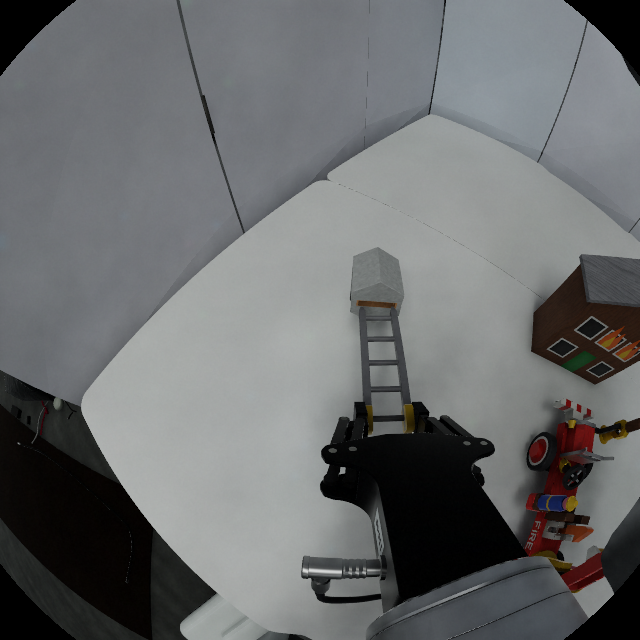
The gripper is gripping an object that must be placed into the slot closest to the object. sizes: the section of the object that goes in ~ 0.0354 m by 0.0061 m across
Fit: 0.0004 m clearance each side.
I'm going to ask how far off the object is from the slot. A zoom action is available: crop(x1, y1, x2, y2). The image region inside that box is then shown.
crop(250, 260, 460, 470)
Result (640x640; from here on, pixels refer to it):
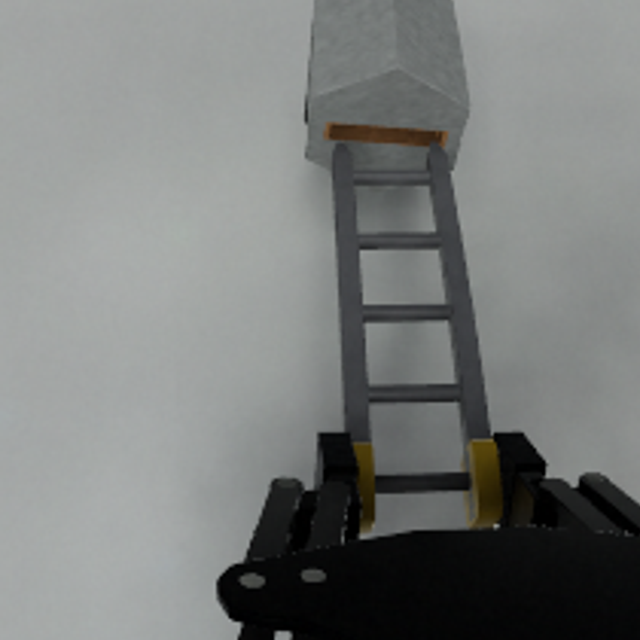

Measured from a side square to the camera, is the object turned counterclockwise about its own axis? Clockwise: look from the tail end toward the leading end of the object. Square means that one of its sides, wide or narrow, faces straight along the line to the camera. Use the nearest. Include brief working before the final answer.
Across its leading end, its midline runs from (335, 143) to (437, 143)
Square to the camera, that would run from (335, 150) to (438, 137)
So it's rolled about 10° clockwise
=> No

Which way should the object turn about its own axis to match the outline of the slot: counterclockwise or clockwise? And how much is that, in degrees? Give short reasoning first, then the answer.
Across its leading end, its midline runs from (335, 143) to (437, 143)
Matched to the slot, that would run from (335, 142) to (437, 145)
So it's rolled about 2° counterclockwise
=> Clockwise, 2°

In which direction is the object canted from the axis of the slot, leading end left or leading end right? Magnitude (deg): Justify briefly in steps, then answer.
Leading end at (387, 143)
50 mm back along its center line: (402, 275)
If it were straight, that would be at (391, 275)
The difference has a component of 11.1 px right
At about 3.65 px/mm, that's 11.1 / 3.65 = 3.0 mm
Its tail end leans asin(3.0 / 50) = 3° that way, so its leading end points left
=> Left, 3°
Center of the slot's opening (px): (386, 135)
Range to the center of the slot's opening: 27.1 cm
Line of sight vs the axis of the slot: 45°
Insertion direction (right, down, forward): [0.11, -0.75, 0.66]
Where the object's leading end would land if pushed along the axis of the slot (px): (386, 127)
